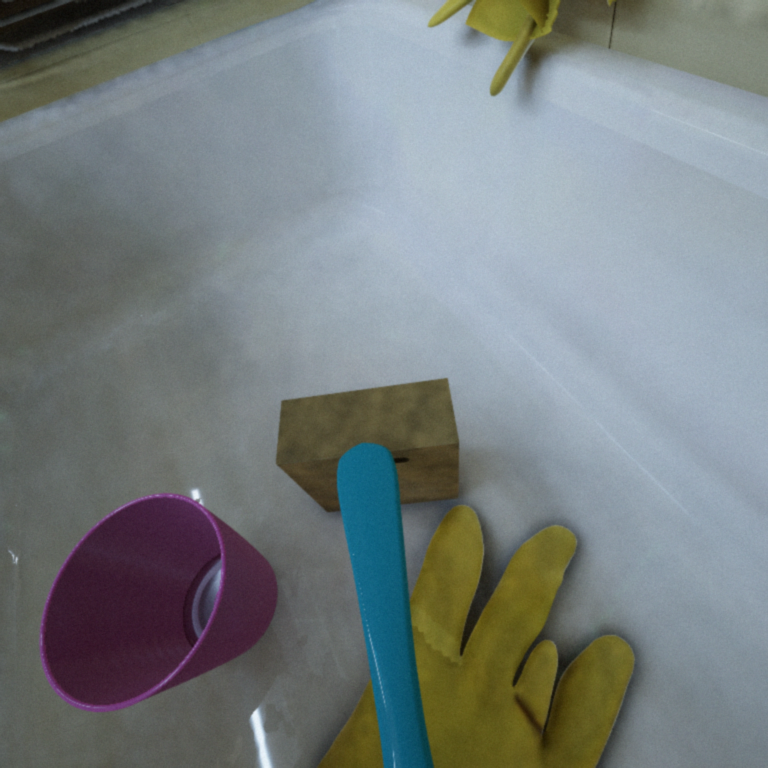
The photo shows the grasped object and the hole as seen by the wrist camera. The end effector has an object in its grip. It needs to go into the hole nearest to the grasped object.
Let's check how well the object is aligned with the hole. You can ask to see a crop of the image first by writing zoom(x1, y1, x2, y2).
zoom(240, 350, 540, 650)
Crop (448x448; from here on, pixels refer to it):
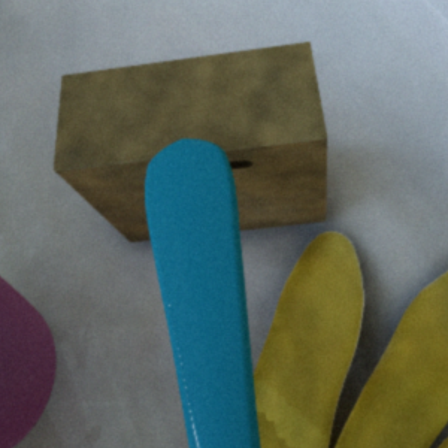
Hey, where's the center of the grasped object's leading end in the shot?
(183, 143)
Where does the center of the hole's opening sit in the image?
(213, 167)
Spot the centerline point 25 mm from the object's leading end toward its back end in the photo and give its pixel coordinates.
(194, 224)
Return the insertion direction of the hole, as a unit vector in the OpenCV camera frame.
[-0.06, -0.84, 0.54]
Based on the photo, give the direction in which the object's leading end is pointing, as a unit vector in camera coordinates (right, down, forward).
[-0.15, -0.68, 0.72]
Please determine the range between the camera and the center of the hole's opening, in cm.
18.5 cm
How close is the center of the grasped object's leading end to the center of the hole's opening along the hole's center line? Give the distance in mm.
1.7 mm
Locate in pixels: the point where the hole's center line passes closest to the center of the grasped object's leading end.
(213, 172)
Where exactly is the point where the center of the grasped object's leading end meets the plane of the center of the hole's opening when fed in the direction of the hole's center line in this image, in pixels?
(183, 137)
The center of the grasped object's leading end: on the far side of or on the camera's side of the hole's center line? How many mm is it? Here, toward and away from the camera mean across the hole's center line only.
22.7 mm to the camera's side
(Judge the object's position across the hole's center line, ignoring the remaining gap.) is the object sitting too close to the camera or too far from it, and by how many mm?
too close to the camera, 22.7 mm
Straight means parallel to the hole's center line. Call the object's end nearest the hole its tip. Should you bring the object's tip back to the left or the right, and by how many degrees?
The right, 5.1°
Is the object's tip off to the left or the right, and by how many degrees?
The left, 5.1°
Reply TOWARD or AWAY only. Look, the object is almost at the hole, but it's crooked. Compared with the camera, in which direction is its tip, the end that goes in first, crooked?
AWAY
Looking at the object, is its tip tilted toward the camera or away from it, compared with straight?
away
